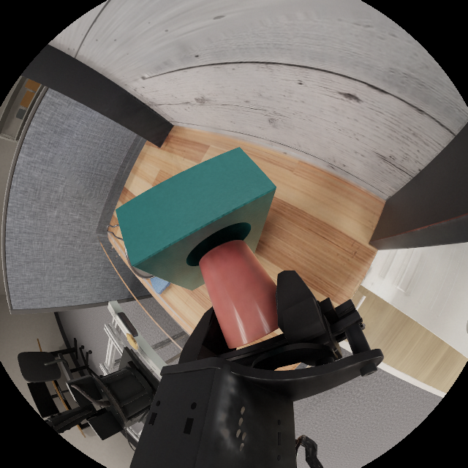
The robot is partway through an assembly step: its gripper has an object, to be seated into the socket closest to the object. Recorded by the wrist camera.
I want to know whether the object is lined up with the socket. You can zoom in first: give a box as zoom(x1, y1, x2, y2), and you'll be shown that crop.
zoom(140, 160, 300, 320)
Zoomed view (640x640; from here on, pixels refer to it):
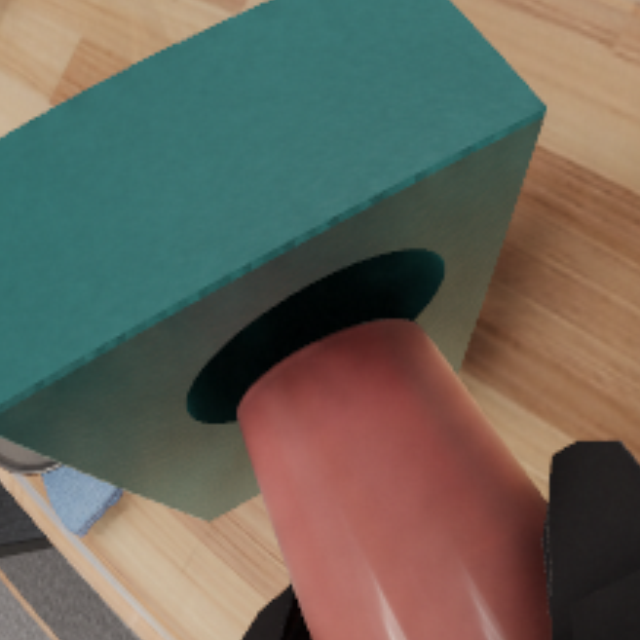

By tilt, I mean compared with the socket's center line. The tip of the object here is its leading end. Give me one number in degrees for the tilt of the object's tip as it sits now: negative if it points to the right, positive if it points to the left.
-5°

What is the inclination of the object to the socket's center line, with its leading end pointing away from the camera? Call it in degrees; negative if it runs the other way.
5

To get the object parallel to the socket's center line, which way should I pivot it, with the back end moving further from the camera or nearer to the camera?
Further

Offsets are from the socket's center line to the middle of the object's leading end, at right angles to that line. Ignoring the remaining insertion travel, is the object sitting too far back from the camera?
Yes.

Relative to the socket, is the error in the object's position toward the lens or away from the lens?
Away from the lens

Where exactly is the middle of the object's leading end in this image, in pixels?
(331, 376)

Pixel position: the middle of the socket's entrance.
(320, 344)

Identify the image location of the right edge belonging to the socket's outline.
(445, 268)

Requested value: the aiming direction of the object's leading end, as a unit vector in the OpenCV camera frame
[-0.44, -0.80, 0.41]

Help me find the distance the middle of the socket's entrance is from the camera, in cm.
10.7 cm

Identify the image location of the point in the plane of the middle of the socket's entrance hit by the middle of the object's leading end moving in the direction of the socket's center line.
(324, 365)
